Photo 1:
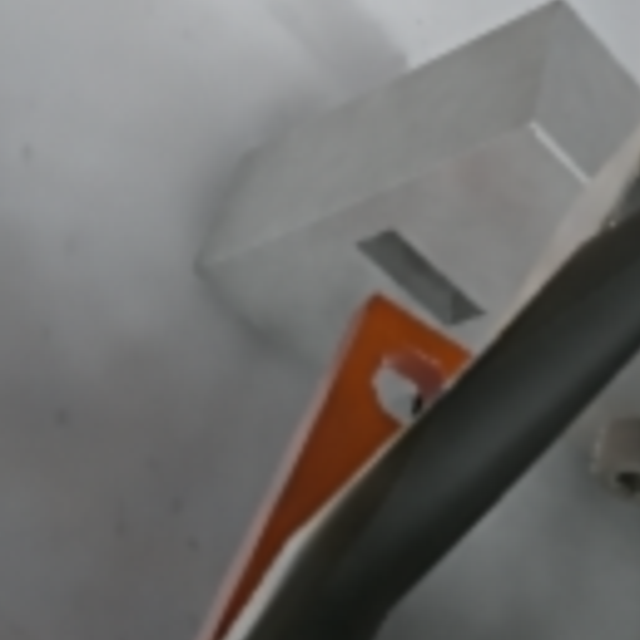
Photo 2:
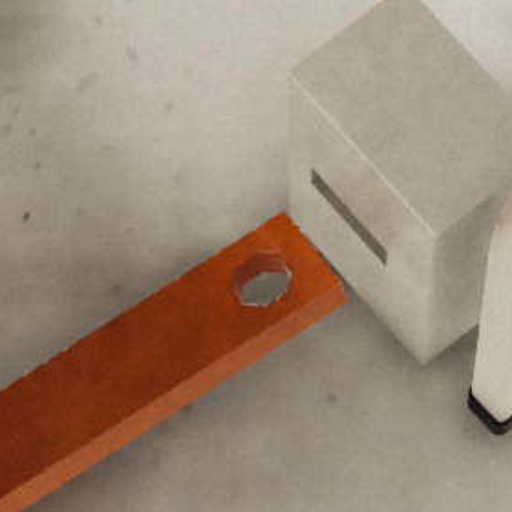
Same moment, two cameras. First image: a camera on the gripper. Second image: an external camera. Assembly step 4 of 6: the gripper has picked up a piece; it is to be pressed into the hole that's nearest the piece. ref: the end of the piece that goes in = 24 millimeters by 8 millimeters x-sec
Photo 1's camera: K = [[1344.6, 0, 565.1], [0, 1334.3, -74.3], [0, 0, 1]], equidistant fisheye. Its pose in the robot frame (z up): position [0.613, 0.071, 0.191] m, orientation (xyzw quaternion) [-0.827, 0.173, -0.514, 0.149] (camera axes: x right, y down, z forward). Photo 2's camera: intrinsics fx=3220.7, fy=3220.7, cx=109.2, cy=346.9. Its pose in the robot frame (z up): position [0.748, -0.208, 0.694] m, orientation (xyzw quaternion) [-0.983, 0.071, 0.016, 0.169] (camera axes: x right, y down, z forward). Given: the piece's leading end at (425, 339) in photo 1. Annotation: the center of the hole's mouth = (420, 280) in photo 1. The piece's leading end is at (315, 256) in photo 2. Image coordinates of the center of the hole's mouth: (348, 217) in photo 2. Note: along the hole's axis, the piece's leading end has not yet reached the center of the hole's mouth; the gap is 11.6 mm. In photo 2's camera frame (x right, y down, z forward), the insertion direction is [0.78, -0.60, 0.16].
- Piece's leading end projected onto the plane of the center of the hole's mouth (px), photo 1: (438, 286)
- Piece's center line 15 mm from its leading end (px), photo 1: (396, 406)
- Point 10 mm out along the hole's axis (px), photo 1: (408, 324)
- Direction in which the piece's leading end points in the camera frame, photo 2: [0.84, -0.53, 0.08]

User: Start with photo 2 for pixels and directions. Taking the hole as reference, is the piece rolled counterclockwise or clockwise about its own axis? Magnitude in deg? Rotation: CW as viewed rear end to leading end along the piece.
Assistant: 18° counterclockwise
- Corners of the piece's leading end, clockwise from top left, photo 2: (283, 209), (340, 281), (348, 302), (291, 231)
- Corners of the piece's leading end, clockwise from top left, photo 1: (354, 310), (377, 289), (495, 367), (470, 385)

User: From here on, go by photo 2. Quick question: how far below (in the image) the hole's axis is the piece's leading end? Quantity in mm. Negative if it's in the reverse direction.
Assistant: +2.3

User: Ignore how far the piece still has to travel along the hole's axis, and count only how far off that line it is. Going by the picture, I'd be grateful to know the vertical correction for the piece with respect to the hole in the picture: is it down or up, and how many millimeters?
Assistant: Up, 2.3 mm
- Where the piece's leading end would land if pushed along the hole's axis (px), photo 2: (357, 223)
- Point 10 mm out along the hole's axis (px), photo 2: (312, 244)
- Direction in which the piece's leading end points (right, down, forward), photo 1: [0.24, -0.51, 0.83]
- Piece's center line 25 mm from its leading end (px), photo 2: (217, 318)

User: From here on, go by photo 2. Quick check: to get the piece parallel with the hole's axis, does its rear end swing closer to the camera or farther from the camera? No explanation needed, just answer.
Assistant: Closer
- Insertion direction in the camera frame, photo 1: [0.13, -0.57, 0.81]

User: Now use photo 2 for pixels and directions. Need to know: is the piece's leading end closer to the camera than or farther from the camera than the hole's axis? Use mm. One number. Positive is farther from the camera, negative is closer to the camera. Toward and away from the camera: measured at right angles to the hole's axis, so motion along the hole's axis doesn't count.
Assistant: -2.5

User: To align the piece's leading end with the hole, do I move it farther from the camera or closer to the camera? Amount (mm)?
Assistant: 2.5 mm farther

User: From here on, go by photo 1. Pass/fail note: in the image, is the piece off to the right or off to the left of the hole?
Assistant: Off to the right
